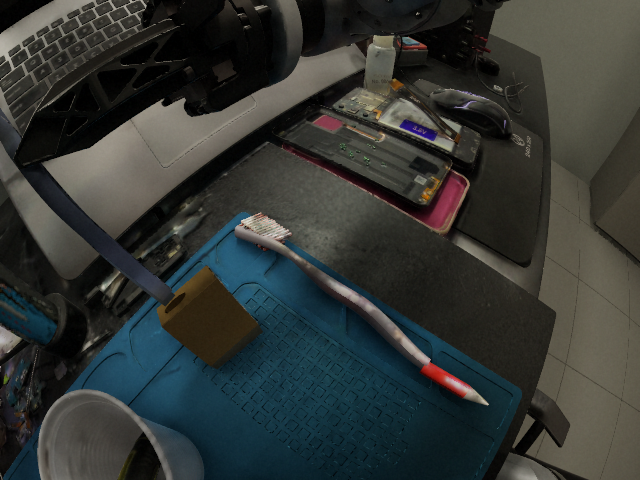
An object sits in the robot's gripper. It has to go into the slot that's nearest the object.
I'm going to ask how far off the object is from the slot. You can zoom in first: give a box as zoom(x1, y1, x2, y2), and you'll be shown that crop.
zoom(100, 250, 200, 350)
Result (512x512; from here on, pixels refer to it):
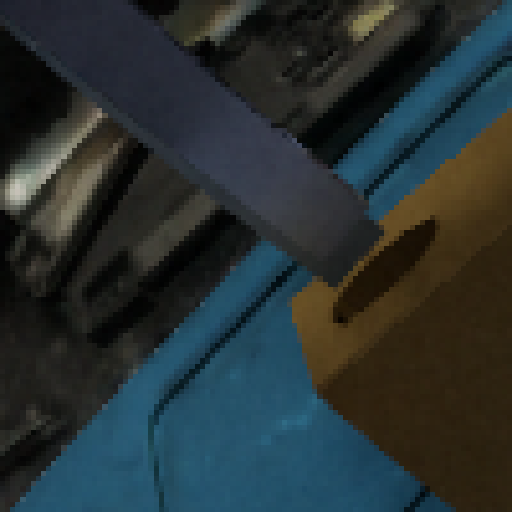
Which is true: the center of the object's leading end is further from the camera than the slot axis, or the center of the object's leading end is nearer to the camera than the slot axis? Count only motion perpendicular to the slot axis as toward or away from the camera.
Further
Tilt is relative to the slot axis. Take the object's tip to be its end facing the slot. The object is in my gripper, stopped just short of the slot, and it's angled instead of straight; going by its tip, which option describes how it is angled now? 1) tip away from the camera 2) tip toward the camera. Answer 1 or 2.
1
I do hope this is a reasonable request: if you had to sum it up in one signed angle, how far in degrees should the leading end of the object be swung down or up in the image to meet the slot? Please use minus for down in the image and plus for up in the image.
-6°
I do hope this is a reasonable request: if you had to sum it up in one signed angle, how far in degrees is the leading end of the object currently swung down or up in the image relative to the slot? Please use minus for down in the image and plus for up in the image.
+6°
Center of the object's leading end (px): (358, 258)
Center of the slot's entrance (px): (384, 270)
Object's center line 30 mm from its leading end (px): (128, 65)
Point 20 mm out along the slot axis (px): (244, 127)
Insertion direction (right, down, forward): [0.38, 0.72, 0.58]
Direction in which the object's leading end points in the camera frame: [0.39, 0.64, 0.66]
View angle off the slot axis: 62°
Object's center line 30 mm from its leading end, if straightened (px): (147, 35)
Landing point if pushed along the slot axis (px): (369, 268)
